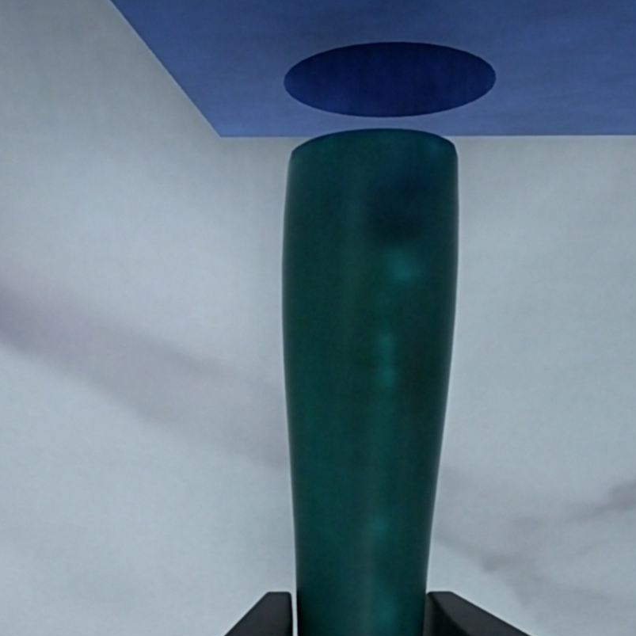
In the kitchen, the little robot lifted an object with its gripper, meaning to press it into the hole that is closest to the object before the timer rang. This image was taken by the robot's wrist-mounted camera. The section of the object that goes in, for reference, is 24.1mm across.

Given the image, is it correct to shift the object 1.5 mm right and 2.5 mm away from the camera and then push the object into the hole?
No. Swing the object's tail end 3.1° left, pivoting on its leading end. Then make that move, and guide it straight in.

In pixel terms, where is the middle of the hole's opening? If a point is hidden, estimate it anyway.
[387, 85]

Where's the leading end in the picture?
[371, 147]

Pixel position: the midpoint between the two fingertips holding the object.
[345, 621]

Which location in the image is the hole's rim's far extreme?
[384, 117]

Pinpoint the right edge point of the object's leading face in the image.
[457, 142]

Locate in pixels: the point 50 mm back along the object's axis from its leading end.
[364, 512]

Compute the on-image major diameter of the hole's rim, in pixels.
213 px

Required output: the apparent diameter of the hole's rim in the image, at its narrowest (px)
75 px

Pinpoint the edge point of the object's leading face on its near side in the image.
[372, 122]

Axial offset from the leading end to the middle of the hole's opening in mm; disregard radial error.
8.0 mm

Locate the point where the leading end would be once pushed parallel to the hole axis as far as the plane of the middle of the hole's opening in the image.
[376, 78]
